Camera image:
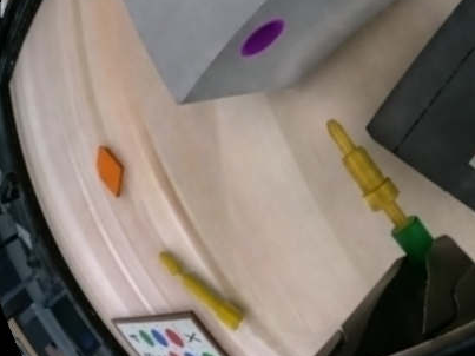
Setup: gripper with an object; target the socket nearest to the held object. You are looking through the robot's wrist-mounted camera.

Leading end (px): (329, 120)
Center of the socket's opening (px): (262, 38)
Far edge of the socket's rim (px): (268, 45)
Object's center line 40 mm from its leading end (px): (411, 234)
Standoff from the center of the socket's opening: 28.6 mm
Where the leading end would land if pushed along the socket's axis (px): (270, 44)
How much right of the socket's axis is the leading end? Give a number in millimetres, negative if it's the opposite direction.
0.6
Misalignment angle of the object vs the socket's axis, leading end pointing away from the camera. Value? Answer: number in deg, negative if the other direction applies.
1
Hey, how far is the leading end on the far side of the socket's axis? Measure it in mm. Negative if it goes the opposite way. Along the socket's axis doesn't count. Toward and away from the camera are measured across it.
6.8
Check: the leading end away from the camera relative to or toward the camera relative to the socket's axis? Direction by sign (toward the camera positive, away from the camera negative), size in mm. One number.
-6.8
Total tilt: 5°
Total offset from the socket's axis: 6.8 mm
